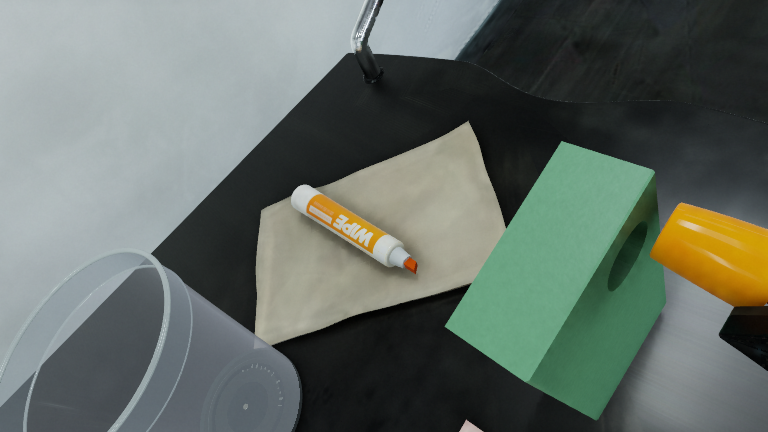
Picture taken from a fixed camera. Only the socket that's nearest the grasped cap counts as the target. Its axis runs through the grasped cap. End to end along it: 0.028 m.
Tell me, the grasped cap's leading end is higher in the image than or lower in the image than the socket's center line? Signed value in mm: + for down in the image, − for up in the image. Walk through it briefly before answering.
Leading end at (664, 229), socket at (627, 256)
Gap along the axis ≈ 6.5 mm
Pushed straight in, it lands at (636, 219)
Its miss has a component of 38.3 px up in the image
Scale that way ≈ 3.92 px/mm
Offset = 38.3 / 3.92 = 9.8 mm
Final answer: -9.8

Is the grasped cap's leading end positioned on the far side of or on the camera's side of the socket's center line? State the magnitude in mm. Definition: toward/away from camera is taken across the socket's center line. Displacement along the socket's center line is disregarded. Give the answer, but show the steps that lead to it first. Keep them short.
Leading end at (664, 229), socket at (627, 256)
Gap along the axis ≈ 6.5 mm
Pushed straight in, it lands at (636, 219)
Its miss has a component of 8.8 px towards the camera
Scale that way ≈ 0.96 px/mm
Offset = 8.8 / 0.96 = 9.2 mm
Final answer: Camera's side, 9.2 mm

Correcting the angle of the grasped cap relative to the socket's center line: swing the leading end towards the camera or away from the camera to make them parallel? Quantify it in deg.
Away, 8°

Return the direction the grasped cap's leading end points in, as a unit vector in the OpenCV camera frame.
[-0.74, -0.44, 0.50]

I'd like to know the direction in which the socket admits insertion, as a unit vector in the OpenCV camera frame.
[-0.68, -0.38, 0.62]

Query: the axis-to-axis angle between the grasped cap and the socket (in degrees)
8°
